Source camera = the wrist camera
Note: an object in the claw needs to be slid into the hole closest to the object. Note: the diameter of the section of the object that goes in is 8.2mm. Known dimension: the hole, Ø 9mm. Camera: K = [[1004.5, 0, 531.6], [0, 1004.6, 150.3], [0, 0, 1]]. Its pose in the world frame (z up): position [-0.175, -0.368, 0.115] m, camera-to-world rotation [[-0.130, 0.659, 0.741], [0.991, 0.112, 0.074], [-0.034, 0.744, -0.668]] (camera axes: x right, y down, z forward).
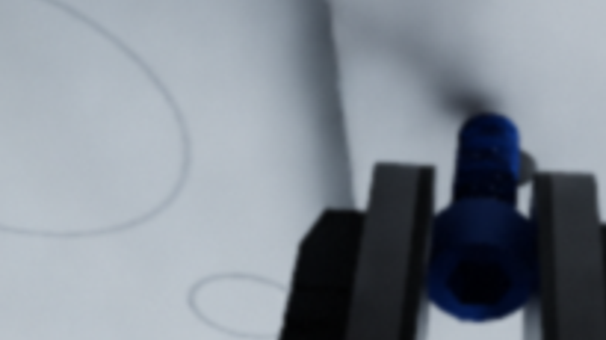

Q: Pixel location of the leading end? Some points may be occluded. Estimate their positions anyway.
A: [488, 136]
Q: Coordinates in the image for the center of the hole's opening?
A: [505, 168]
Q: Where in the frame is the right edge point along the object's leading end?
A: [519, 138]
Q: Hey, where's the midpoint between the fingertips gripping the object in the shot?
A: [478, 264]
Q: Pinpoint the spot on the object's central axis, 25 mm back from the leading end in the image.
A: [479, 266]
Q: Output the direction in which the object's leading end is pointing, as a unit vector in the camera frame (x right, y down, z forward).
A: [0.01, -0.61, 0.79]
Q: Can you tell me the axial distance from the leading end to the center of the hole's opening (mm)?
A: 2.9 mm
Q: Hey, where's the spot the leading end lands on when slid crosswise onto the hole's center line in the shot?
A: [504, 183]
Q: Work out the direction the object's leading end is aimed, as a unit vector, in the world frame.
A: [0.18, 0.00, -0.98]
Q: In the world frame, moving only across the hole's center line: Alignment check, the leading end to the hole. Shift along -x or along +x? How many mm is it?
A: +x, 9.4 mm
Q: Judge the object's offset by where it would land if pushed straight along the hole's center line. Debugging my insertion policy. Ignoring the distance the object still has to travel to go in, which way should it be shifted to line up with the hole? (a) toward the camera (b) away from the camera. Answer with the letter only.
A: b
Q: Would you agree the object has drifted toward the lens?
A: Yes
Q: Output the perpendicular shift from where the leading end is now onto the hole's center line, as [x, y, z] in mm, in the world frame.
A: [9.4, 3.1, 0.0]
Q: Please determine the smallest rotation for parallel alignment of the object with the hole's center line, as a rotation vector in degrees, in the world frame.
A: [0, 11, 0]
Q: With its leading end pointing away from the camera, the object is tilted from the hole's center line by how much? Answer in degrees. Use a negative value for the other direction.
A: +10.6
